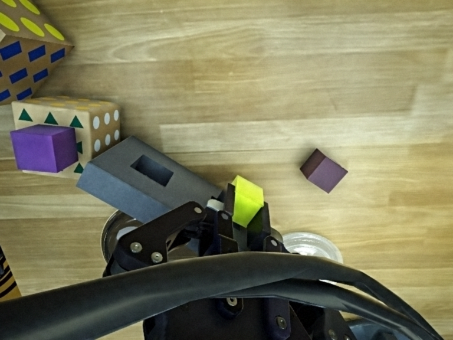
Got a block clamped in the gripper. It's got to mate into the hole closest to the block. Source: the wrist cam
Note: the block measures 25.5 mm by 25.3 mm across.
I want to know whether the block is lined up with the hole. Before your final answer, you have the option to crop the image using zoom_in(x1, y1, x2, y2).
zoom_in(160, 170, 260, 270)
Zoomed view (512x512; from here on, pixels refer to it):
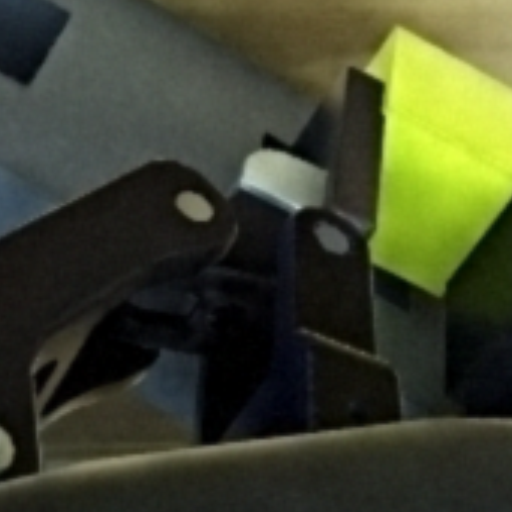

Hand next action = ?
Tilt the block's rear end 7.9° farther from the camera, pivoting on its leading end. Move the block 5.5 mm left. Then slide it straight in.

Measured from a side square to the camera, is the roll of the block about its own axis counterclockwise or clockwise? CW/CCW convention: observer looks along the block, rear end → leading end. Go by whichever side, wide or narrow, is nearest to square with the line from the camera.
counterclockwise

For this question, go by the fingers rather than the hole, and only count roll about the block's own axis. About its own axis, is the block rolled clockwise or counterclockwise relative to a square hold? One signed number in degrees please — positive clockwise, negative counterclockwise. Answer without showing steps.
1.8

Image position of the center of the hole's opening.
(333, 217)

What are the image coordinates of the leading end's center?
(376, 215)

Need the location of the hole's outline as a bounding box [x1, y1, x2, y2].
[249, 131, 410, 314]

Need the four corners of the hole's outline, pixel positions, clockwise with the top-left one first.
(264, 131), (405, 216), (410, 314), (249, 219)

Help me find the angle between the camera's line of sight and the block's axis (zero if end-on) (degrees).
57.8

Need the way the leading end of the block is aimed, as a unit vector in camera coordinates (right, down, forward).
[-0.49, 0.76, 0.43]

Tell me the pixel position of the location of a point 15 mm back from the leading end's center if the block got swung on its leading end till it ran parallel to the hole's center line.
(428, 148)

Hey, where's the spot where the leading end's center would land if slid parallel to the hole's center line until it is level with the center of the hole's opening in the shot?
(359, 238)

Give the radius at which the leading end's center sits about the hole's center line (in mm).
5.5
